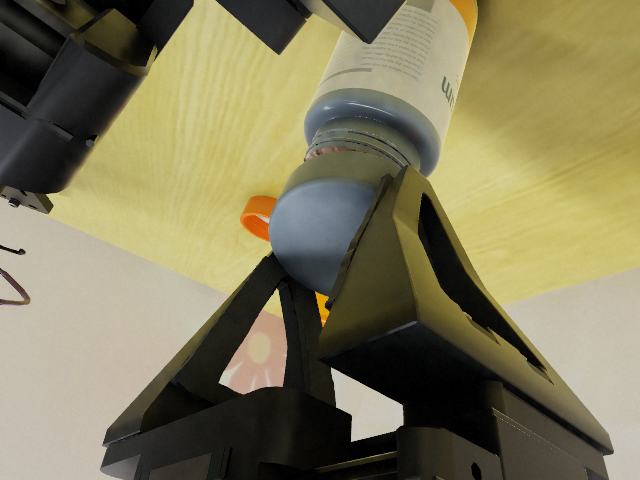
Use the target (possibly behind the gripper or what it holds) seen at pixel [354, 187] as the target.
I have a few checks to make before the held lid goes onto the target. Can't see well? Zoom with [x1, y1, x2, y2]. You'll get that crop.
[240, 80, 480, 320]
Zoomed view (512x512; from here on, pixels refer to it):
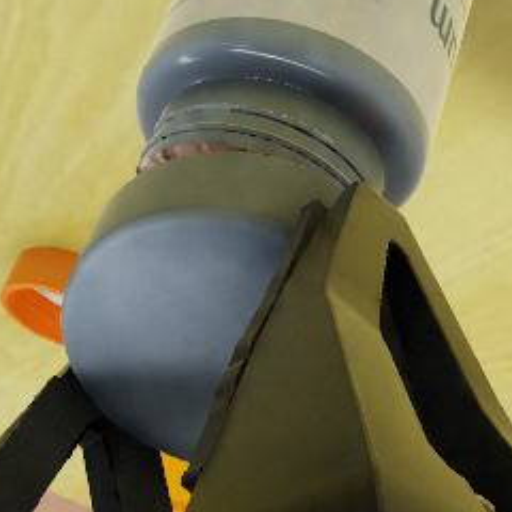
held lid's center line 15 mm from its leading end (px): (222, 351)
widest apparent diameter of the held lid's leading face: 322 px
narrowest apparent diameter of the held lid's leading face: 253 px
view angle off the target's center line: 59°
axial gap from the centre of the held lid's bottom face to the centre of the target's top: 11 mm
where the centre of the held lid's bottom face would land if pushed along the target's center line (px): (261, 233)
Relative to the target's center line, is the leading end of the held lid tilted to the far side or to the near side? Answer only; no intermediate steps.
far side
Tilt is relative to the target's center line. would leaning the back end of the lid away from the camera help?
yes
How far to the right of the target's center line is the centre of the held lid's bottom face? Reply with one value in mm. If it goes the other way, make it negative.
3
